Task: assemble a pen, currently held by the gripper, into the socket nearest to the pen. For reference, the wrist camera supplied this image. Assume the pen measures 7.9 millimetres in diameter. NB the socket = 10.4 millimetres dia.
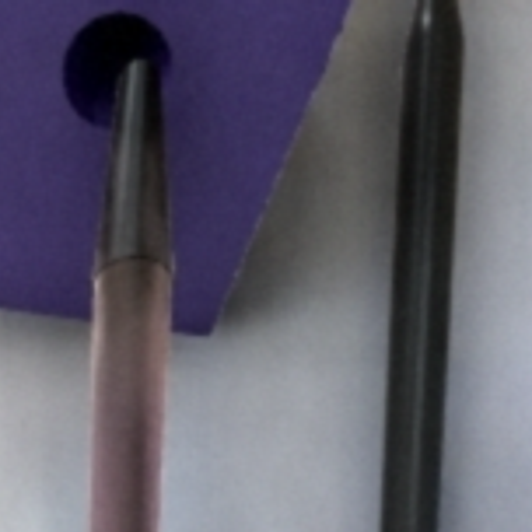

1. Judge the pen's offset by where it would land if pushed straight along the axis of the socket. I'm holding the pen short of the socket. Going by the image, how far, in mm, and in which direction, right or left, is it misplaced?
2 mm, right
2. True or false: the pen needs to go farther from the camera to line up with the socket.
True
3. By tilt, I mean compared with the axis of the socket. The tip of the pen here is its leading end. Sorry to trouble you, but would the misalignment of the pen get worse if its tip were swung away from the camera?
No
